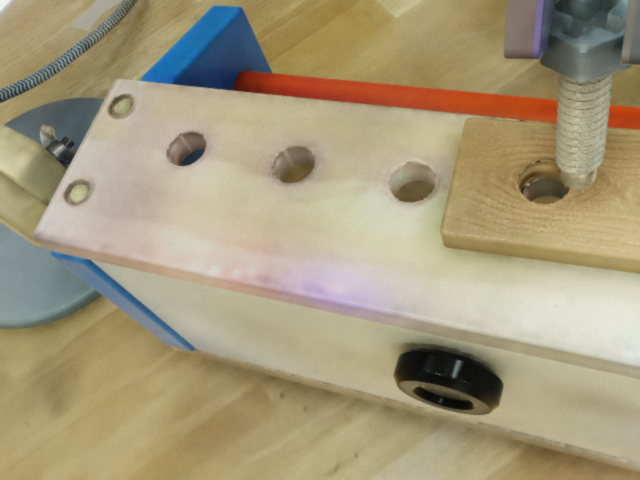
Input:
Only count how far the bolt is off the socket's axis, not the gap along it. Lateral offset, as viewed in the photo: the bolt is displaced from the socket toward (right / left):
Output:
Right
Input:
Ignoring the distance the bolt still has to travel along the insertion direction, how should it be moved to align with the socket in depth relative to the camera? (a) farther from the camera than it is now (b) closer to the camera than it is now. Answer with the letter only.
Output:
a
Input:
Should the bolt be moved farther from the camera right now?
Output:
Yes
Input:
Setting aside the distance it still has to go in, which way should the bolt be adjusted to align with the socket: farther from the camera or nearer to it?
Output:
Farther
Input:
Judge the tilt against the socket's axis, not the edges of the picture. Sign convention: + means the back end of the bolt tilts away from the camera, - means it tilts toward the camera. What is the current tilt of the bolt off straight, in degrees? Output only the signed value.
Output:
+8.2
